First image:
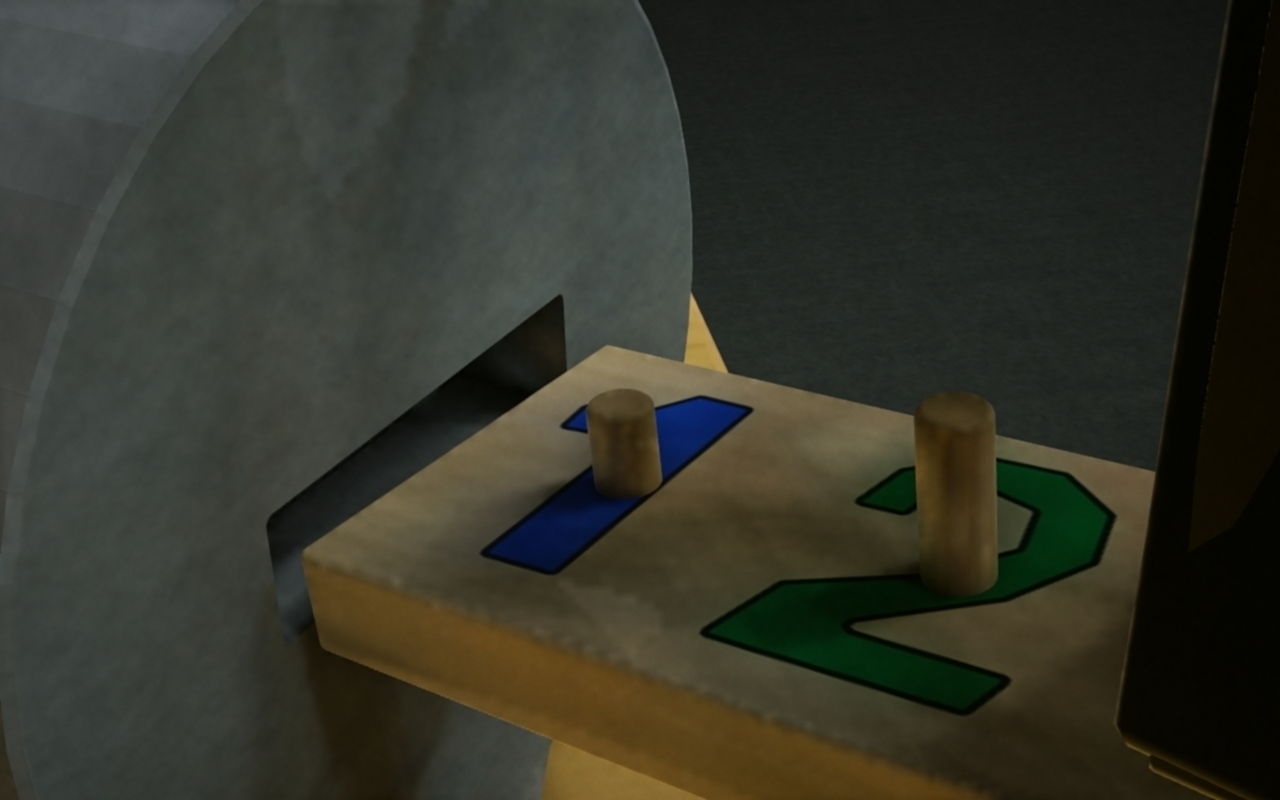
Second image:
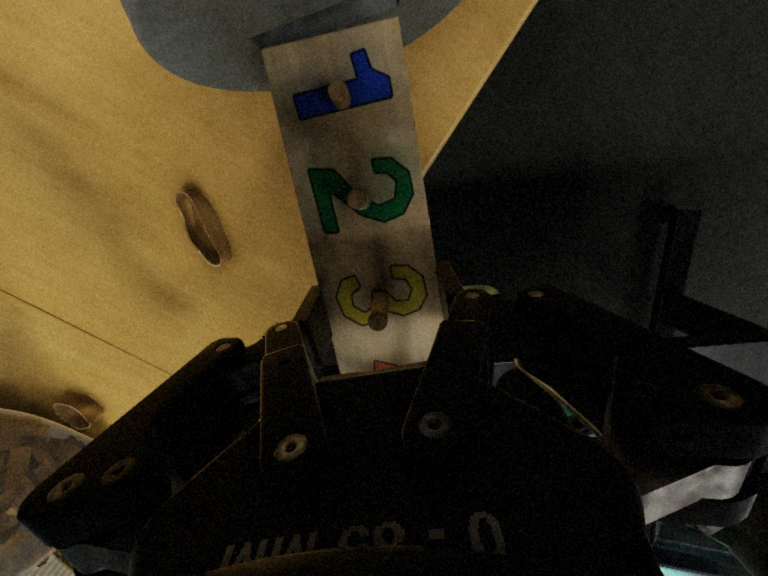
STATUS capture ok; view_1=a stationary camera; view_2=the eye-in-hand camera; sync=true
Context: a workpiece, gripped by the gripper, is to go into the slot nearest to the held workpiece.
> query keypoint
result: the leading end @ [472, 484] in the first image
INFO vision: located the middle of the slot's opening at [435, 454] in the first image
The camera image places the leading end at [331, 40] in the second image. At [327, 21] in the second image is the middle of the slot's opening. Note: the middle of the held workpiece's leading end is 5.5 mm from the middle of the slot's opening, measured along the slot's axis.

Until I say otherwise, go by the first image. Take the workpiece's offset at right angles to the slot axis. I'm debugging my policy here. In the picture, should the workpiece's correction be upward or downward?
Upward
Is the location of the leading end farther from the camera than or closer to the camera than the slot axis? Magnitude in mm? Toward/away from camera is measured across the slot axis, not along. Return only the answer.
1 mm farther
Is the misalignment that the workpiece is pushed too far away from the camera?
Yes
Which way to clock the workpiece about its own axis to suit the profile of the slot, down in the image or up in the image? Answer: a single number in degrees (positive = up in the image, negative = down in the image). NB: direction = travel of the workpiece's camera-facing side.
0
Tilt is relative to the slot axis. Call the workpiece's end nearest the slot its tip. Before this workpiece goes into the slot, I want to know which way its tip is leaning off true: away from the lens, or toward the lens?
Away from the lens
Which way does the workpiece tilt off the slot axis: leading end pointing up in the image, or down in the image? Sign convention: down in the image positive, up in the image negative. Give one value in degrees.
0
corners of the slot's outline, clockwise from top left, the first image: [264, 519], [563, 291], [568, 404], [284, 648]
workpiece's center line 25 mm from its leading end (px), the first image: [648, 537]
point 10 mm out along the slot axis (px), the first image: [507, 476]
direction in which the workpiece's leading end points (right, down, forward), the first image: [-0.81, -0.20, 0.56]
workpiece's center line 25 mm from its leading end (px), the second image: [344, 109]
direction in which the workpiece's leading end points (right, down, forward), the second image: [-0.19, -0.96, -0.23]
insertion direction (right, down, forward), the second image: [-0.29, -0.91, -0.31]
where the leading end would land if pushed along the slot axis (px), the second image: [326, 24]
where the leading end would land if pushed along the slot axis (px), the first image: [433, 472]
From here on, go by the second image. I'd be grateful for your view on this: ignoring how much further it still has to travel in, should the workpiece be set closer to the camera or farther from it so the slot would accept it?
closer
